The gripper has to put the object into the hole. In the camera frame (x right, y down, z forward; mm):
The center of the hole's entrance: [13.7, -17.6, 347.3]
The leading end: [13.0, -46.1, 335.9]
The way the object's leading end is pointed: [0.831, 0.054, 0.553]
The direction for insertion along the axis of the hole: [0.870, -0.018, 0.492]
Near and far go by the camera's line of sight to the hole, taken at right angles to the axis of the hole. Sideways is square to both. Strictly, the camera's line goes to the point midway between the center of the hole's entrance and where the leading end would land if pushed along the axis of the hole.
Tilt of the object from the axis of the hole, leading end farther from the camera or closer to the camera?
farther
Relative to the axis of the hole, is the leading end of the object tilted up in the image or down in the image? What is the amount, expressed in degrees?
down, 5 degrees
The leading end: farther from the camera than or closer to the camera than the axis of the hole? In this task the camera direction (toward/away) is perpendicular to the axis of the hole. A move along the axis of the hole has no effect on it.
closer
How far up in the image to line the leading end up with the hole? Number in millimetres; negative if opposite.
-29
